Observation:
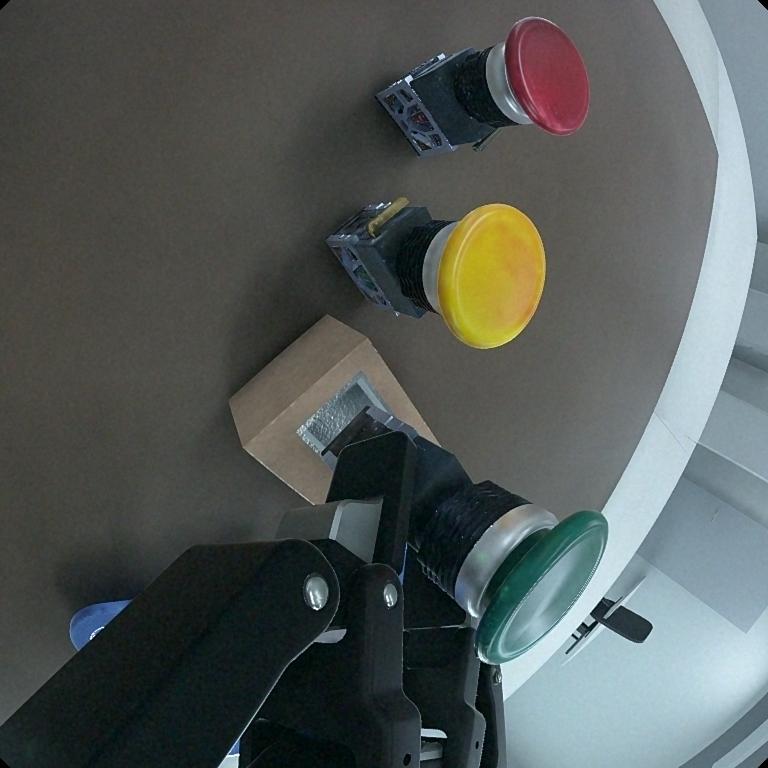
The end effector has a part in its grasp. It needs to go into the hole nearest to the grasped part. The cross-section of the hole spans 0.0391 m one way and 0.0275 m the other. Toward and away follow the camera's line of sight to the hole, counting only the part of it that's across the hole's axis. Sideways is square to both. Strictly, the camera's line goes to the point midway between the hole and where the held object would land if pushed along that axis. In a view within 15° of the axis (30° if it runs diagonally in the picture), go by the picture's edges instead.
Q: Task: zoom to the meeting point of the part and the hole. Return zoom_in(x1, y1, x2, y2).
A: zoom_in(200, 300, 650, 750)
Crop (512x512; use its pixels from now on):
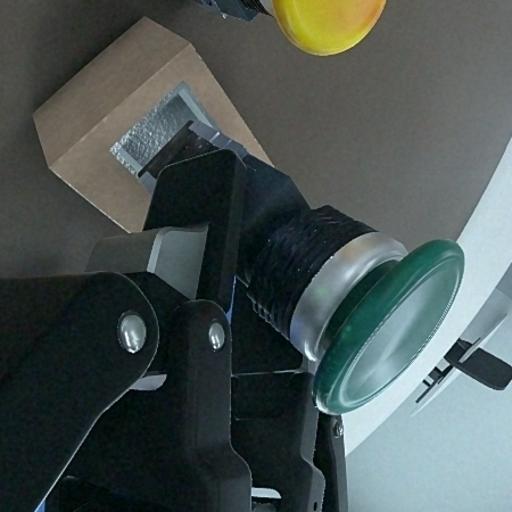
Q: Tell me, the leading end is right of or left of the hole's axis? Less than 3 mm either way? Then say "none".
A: none
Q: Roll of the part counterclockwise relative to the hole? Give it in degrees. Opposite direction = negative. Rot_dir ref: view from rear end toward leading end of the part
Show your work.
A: Across its leading end, its midline runs from [169, 207] to [220, 156]
Matched to the hole, that would run from [169, 207] to [220, 155]
So it's rolled about 1° clockwise
Answer: -1
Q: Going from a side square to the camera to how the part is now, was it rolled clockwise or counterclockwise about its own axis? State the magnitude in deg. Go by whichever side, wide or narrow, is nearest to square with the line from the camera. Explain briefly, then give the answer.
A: Across its leading end, its midline runs from [169, 207] to [220, 156]
Square to the camera, that would run from [171, 209] to [218, 154]
So it's rolled about 6° clockwise
Answer: Clockwise, 6°
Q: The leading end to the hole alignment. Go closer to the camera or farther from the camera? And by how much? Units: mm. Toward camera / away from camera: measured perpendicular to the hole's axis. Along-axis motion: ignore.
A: Closer, 0.7 mm
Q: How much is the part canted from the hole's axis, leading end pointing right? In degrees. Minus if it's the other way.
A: -5
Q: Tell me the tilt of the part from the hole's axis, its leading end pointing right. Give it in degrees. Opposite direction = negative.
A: -5
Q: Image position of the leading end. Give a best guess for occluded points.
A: [195, 181]
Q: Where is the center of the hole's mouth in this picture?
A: [182, 156]
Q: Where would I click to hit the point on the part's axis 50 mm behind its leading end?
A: [305, 270]
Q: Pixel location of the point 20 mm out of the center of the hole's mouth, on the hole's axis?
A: [212, 189]
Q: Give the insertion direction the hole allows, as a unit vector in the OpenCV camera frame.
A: [-0.48, -0.36, 0.80]
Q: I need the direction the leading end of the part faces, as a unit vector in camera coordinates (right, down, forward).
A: [-0.50, -0.23, 0.83]
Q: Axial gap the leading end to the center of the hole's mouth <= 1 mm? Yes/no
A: No
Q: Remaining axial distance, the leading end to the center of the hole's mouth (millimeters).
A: 12.0 mm
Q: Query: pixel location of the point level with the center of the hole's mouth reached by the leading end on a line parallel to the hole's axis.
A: [178, 162]
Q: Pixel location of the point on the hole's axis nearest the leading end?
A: [199, 175]
